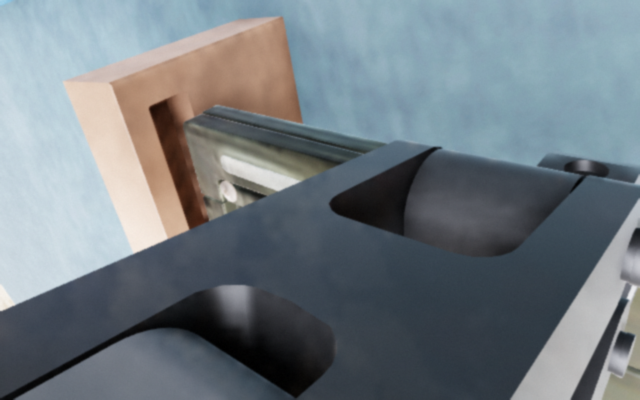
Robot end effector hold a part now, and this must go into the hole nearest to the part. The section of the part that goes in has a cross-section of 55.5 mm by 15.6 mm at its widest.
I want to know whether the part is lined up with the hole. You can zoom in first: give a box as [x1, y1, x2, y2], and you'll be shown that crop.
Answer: [60, 0, 370, 310]
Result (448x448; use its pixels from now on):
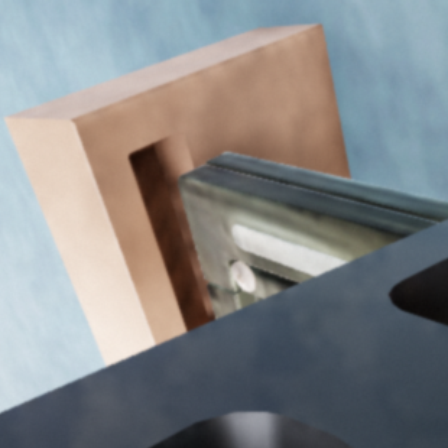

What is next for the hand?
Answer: Swing the part's tail end 7° up in the image and 4° away from the camera, pivoting on its leading end. Shift the part 1.6 mm up in the image and 7.8 mm towards the camera. Then slide it straight in.
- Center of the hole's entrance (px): (191, 253)
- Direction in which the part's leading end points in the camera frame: [-0.76, -0.26, 0.60]
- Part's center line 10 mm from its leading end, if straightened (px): (258, 272)
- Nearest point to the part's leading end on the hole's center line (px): (206, 256)
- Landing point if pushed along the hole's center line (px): (213, 264)
